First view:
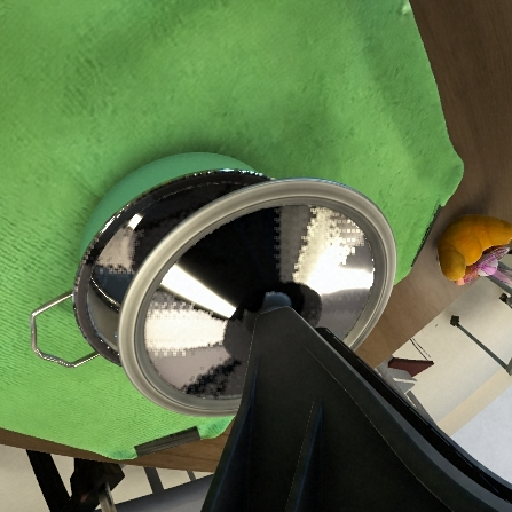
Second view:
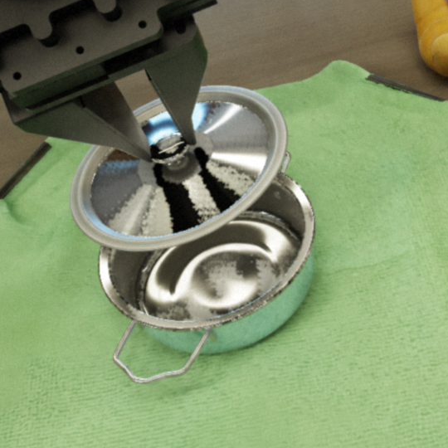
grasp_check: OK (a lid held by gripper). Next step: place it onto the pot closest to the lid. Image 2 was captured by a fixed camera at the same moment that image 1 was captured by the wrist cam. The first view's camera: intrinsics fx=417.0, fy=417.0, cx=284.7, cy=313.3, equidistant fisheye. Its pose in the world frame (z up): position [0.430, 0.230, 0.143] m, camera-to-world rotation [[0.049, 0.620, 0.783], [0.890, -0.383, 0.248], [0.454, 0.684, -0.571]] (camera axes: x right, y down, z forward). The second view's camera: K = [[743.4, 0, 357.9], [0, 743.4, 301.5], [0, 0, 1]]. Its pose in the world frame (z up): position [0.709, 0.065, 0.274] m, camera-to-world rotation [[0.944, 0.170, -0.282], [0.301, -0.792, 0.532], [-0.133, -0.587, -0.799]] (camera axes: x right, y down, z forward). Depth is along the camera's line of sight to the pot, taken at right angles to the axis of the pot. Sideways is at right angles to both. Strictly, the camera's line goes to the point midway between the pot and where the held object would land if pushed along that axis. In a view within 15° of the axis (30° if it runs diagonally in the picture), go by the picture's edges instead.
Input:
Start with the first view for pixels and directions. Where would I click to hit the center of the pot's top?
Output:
[204, 290]
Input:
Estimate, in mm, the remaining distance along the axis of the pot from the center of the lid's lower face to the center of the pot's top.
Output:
30.1 mm
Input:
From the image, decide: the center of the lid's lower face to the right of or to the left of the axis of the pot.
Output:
Right
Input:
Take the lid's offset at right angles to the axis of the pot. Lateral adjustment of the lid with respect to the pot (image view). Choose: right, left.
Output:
Left
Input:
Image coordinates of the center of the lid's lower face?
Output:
[268, 316]
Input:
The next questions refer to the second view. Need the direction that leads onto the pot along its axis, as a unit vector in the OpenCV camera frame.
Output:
[0.13, 0.59, 0.80]
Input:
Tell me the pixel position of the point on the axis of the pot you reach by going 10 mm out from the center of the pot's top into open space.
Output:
[199, 222]
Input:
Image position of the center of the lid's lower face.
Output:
[179, 165]
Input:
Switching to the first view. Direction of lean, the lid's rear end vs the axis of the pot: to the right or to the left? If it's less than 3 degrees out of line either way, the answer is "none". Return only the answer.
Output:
none
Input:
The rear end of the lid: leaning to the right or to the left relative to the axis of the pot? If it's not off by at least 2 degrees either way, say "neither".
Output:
neither
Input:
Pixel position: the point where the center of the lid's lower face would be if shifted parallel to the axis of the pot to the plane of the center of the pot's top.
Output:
[233, 260]
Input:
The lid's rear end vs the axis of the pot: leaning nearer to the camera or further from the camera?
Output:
Nearer
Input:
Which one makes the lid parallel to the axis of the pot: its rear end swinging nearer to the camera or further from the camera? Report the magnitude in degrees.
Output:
5 degrees further
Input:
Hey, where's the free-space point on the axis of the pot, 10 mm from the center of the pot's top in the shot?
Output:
[213, 307]
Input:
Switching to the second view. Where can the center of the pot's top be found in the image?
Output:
[205, 237]
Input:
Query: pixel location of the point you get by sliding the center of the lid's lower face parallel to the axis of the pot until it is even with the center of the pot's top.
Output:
[200, 213]
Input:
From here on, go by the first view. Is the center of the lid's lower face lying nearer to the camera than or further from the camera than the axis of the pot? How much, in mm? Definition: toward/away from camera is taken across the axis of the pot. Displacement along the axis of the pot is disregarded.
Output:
6.1 mm nearer
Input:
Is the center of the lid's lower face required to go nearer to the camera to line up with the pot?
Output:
No
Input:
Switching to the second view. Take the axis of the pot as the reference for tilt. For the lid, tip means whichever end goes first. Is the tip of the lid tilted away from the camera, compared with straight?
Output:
No
